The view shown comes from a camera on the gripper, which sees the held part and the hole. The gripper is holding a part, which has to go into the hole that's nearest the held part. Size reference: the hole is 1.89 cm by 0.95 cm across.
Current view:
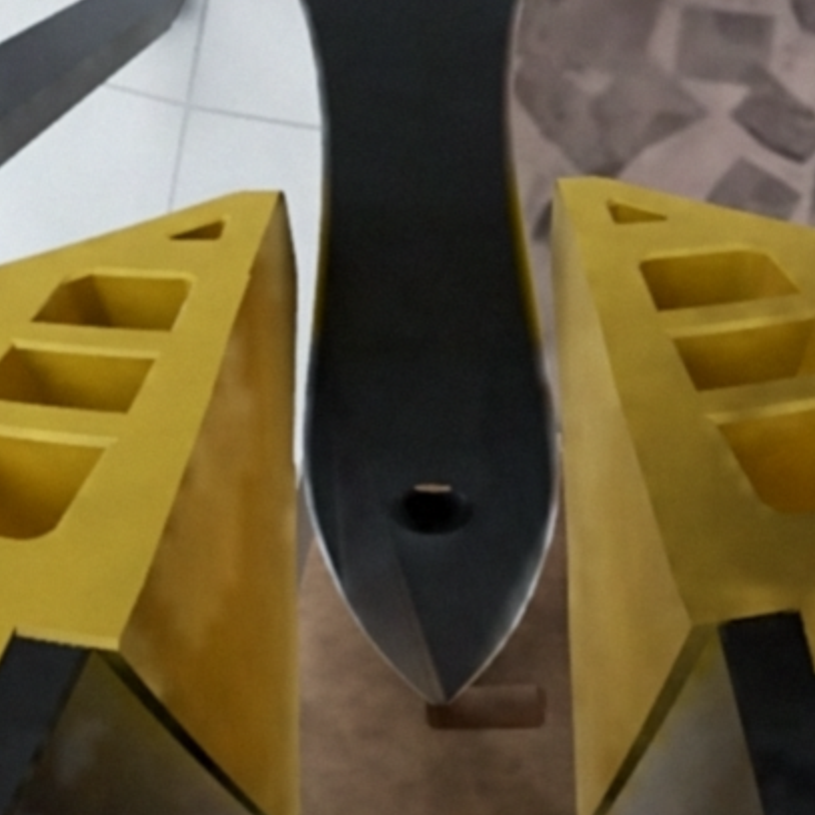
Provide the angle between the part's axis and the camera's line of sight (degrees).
30.1°
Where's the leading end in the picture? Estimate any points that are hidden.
(440, 694)
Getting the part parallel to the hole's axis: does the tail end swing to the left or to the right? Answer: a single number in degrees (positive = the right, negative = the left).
-0.4
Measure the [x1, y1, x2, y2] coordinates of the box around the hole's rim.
[422, 684, 548, 729]
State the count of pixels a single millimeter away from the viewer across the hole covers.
4.6
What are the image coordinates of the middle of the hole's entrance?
(486, 707)
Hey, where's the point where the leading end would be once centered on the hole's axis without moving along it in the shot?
(486, 689)
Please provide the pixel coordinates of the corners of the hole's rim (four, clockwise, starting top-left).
(426, 685), (546, 684), (548, 727), (422, 729)
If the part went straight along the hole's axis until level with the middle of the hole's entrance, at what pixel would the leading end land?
(441, 712)
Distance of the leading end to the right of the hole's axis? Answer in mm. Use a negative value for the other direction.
-6.8
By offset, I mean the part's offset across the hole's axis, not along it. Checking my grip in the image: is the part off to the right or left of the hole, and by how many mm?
Left, 6.8 mm
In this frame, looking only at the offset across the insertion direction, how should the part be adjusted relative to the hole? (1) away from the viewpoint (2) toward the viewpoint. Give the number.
1
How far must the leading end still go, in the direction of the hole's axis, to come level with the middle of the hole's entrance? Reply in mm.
5.1 mm
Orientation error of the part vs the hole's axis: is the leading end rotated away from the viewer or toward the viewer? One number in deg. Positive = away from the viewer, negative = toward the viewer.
6.9
